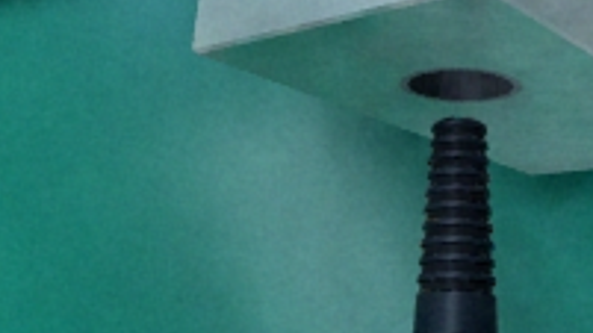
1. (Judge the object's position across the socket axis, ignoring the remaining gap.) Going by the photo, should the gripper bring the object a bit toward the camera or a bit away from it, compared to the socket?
A bit away from the camera, 6.8 mm.
